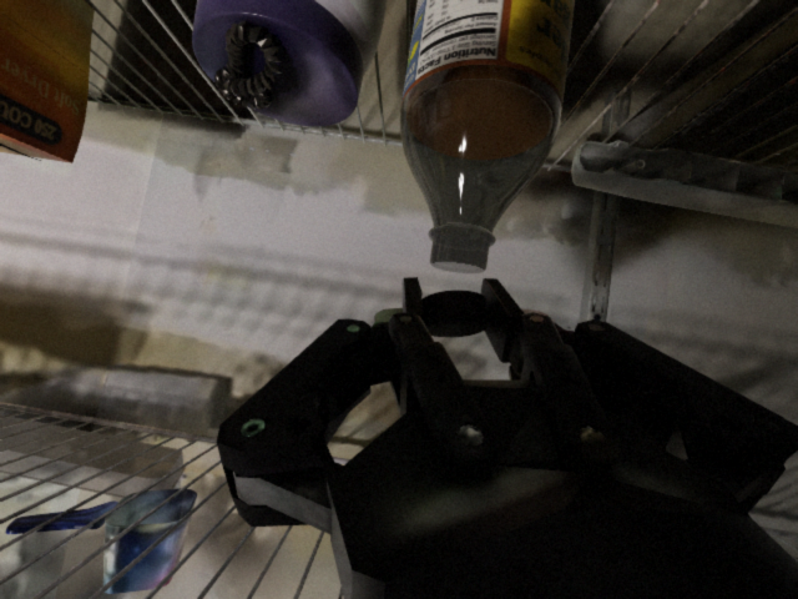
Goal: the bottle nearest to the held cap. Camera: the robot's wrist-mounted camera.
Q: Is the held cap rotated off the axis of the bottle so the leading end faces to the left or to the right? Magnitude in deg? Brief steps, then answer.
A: Leading end at [452, 302]
10 mm back along its center line: [453, 323]
If it were straight, that would be at [449, 324]
The difference has a component of 4.5 px to the right
At about 2.26 px/mm, that's 4.5 / 2.26 = 2.0 mm
Its tail end leans asin(2.0 / 10) = 12° that way, so its leading end points to the left
So: 12° left
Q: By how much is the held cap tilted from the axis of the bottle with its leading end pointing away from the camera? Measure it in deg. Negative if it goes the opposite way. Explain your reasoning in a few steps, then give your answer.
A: If it were straight, the held cap would be seen about 85° from end-on
It's seen about 70° from end-on
Its tail end leans 85 - 70 = 15° nearer to the camera, so its leading end points further from the camera
So: 15
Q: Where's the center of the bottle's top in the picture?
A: [456, 268]
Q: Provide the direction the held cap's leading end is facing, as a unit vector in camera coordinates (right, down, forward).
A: [-0.01, -0.93, 0.36]
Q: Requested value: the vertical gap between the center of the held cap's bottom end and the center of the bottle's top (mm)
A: 14.4
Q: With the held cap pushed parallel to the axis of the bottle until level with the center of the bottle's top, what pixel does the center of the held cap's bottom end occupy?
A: [457, 271]
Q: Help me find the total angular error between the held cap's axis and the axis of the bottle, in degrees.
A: 19
